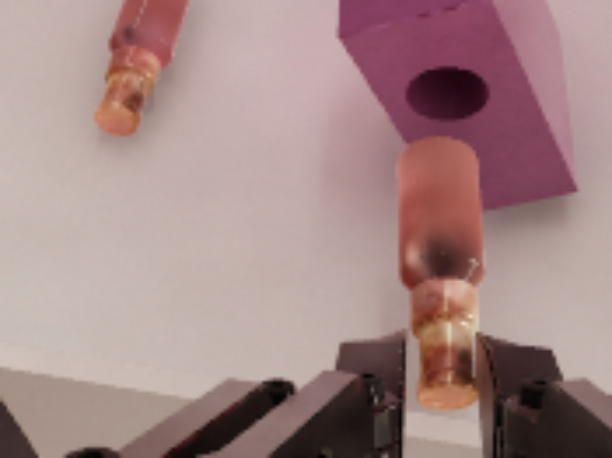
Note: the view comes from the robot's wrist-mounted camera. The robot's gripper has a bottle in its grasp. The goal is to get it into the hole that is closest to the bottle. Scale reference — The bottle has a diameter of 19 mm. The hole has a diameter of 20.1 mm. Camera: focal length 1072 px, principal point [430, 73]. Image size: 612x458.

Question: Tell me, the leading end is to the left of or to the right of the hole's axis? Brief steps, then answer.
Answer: Leading end at [437, 157], hole at [447, 94]
Gap along the axis ≈ 13.3 mm
Pushed straight in, it lands at [436, 112]
Its miss has a component of 11.5 px to the left
Scale that way ≈ 4.16 px/mm
Offset = 11.5 / 4.16 = 2.8 mm
Final answer: left
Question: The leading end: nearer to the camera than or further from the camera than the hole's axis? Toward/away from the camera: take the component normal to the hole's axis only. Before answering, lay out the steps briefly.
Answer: Leading end at [437, 157], hole at [447, 94]
Gap along the axis ≈ 13.3 mm
Pushed straight in, it lands at [436, 112]
Its miss has a component of 17.6 px further from the camera
Scale that way ≈ 2.61 px/mm
Offset = 17.6 / 2.61 = 6.7 mm
Final answer: further
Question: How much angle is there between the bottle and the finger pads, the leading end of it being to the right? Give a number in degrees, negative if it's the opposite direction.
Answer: -3
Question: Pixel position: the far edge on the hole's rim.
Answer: [447, 121]
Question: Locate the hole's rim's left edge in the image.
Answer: [404, 95]
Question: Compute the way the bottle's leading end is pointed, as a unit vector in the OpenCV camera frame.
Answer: [-0.03, -0.77, 0.64]
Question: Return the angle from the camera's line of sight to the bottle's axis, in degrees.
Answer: 55
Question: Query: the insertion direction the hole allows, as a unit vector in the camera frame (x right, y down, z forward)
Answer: [-0.01, -0.76, 0.65]
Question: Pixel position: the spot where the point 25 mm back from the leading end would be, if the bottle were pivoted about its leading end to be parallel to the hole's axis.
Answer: [438, 249]
